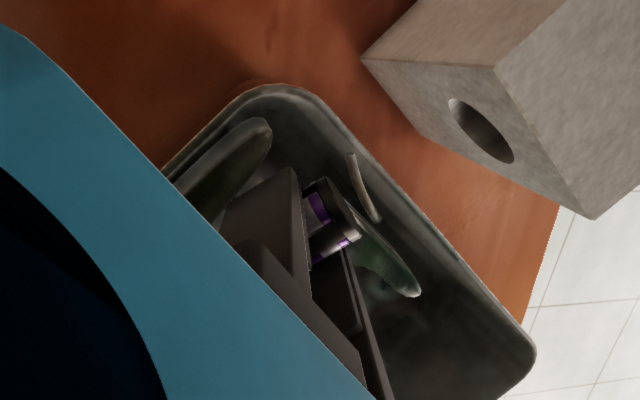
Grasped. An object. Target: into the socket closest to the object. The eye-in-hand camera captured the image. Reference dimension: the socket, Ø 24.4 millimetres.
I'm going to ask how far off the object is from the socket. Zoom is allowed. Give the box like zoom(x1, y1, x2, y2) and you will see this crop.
zoom(240, 0, 580, 340)
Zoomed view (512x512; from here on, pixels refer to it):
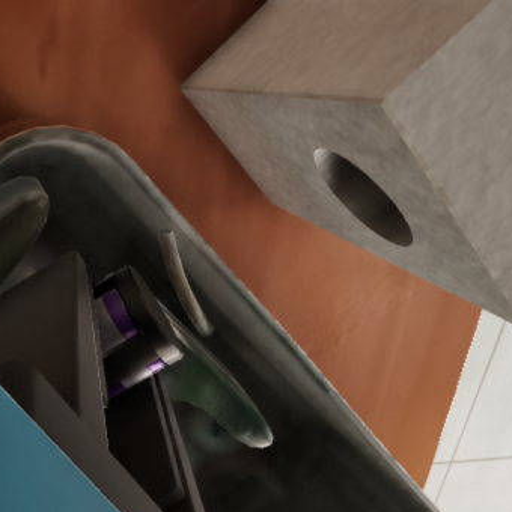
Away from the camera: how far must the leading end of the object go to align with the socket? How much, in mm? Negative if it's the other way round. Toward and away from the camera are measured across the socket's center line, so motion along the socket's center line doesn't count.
-2
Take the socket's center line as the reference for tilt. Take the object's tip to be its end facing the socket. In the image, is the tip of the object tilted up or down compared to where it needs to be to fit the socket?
down
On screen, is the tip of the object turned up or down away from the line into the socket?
down
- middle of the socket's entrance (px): (361, 198)
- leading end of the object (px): (157, 309)
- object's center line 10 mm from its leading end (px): (115, 334)
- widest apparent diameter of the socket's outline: 134 px
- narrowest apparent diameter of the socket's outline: 38 px
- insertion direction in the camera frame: [0.73, -0.67, -0.13]
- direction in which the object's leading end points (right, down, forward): [0.85, -0.51, -0.15]
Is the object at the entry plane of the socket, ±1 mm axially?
no
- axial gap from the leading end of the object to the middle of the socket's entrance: 42 mm
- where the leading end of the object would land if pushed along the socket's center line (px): (320, 161)
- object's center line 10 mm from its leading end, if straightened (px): (120, 342)
